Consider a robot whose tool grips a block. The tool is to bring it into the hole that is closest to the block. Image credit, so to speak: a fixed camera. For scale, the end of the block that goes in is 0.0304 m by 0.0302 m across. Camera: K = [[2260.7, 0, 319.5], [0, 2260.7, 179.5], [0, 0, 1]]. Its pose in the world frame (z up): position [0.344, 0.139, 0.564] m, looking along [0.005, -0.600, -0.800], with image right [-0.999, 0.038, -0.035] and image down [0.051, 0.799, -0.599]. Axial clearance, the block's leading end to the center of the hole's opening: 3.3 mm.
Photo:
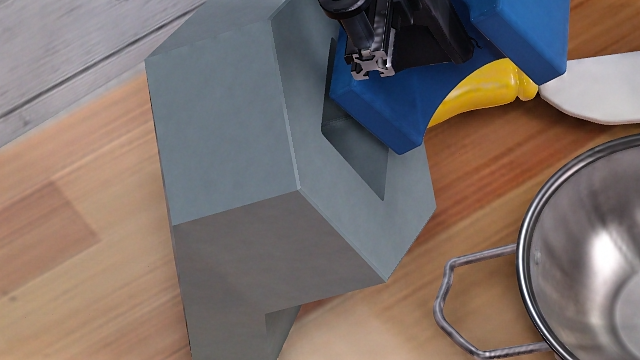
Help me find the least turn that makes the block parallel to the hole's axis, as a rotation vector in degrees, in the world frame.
[-2, -11, 0]
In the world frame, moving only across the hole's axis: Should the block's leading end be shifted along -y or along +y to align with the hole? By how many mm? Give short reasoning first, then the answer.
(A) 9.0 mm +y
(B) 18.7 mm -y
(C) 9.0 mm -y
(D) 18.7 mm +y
Move down in the image ≈ 7.1 mm, along [-0.24, 0.76, -0.61]
Move farther from the camera ≈ -5.6 mm, along [-0.44, -0.64, -0.63]
y: 7.1 × 0.76 + -5.6 × -0.64 = 9.0 mm
Final answer: A
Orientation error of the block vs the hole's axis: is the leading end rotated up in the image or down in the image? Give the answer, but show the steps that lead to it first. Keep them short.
Leading end at (368, 88)
50 mm back along its center line: (508, 17)
If it were straight, that would be at (528, 39)
The difference has a component of 27.1 px up in the image
At about 3.74 px/mm, that's 27.1 / 3.74 = 7.2 mm
Its back end leans asin(7.2 / 50) = 8° that way, so its leading end points down in the image
Final answer: down
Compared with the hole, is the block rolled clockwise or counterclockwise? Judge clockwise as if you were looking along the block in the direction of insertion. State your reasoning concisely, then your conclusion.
Across its leading end, its midline runs from (333, 58) to (403, 117)
Matched to the hole, that would run from (332, 60) to (403, 115)
So it's rolled about 3° clockwise
Final answer: clockwise
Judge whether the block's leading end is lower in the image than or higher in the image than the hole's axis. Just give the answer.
higher
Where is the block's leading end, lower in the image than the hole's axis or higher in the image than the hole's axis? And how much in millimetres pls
higher, 7.1 mm
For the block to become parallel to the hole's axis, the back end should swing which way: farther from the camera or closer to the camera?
farther
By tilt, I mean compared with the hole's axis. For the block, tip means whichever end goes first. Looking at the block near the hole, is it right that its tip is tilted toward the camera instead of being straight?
No
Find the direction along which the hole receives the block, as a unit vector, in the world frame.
[0.87, -0.12, -0.49]
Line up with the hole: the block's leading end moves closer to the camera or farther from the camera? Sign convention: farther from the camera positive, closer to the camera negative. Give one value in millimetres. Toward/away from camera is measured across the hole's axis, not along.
-5.6
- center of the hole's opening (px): (357, 118)
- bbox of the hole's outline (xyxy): [319, 33, 392, 202]
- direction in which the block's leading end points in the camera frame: [-0.73, 0.36, 0.58]
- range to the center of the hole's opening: 62.8 cm
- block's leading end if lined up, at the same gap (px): (367, 115)
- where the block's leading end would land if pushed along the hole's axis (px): (358, 91)
